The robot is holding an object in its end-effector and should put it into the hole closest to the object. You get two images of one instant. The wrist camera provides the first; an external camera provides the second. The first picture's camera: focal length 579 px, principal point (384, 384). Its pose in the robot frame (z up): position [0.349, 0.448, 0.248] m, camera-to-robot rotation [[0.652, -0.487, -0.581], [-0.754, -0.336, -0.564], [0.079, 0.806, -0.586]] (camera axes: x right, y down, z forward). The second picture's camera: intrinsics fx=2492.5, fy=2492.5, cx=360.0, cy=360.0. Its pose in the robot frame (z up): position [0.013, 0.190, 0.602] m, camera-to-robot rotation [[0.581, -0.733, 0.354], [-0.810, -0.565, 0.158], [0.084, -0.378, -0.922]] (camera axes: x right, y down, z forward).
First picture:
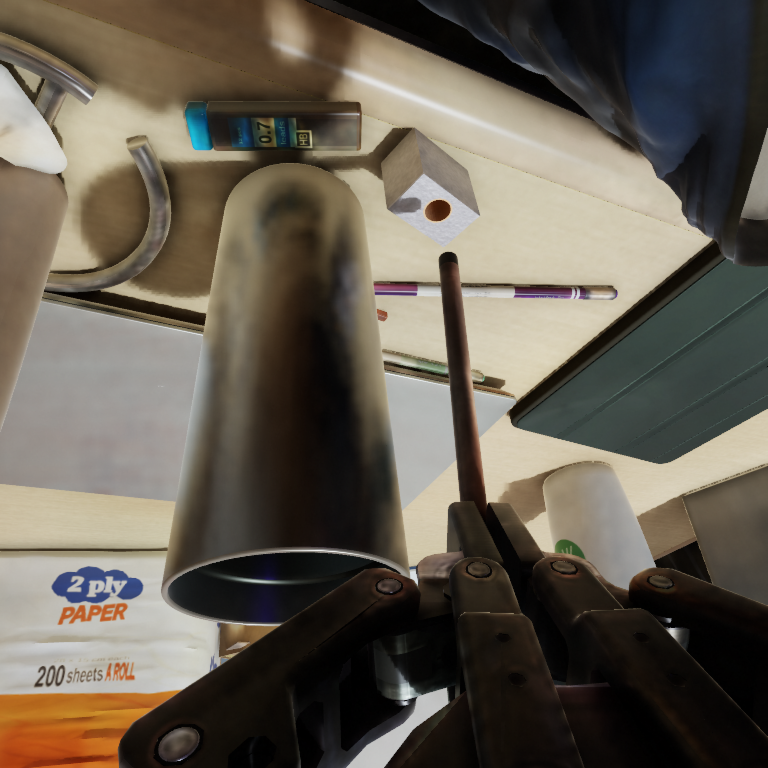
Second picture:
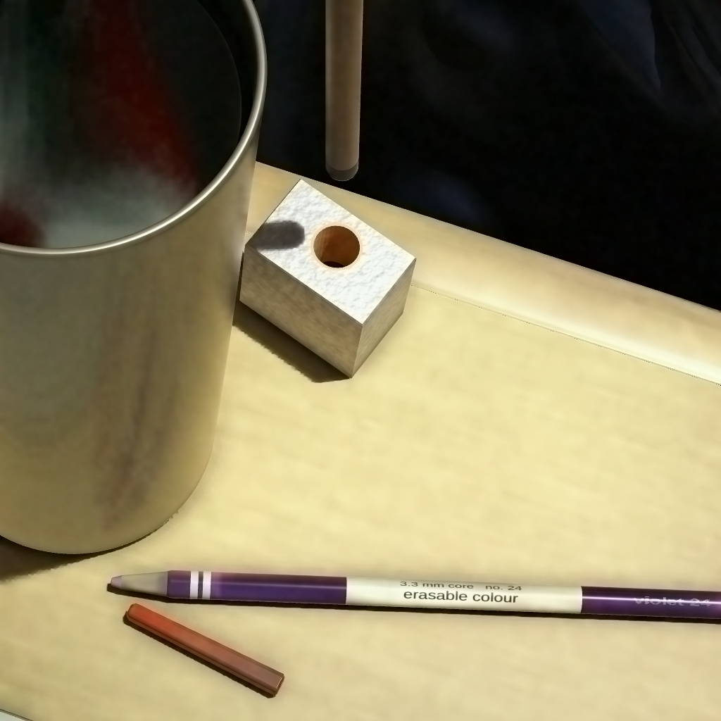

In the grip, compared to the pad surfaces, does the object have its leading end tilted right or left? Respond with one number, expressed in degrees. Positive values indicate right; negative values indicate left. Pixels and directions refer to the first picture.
0
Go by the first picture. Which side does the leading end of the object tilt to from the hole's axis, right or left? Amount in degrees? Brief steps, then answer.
Leading end at (447, 257)
50 mm back along its center line: (457, 354)
If it were straight, that would be at (468, 352)
The difference has a component of 10.2 px left
At about 2.84 px/mm, that's 10.2 / 2.84 = 3.6 mm
Its tail end leans asin(3.6 / 50) = 4° that way, so its leading end points right
Answer: Right, 4°
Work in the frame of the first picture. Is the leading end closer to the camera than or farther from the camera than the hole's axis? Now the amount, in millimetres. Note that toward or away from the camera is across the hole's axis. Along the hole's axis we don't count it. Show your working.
The first picture: leading end at (447, 257), hole at (437, 210)
The second picture: leading end at (342, 167), hole at (336, 246)
Let g be the gap along the axis, d the offset away from the first picture's camera, and s the offset to the right in the first picture
s ≈ 0.0 mm
In the first picture it looks 18.8 mm out along the axis: 0.62 g + 0.78 d = 18.8
In the second picture it looks 18.7 mm out along the axis: 0.43 g - 0.8 d + 0.43 s = 18.7
Solving: g = 35.6 mm, d = -4.2 mm
Answer: Closer, 4.2 mm
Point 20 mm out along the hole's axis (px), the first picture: (444, 240)
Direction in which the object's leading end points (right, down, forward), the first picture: [-0.01, -0.81, 0.58]
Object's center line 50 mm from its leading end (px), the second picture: (343, 68)
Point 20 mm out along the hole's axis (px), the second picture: (342, 212)
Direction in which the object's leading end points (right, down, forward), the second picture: [-0.01, 0.36, 0.93]
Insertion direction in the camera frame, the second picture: [-0.08, 0.38, 0.92]
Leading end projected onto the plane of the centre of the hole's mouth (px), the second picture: (331, 231)
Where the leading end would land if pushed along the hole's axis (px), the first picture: (436, 203)
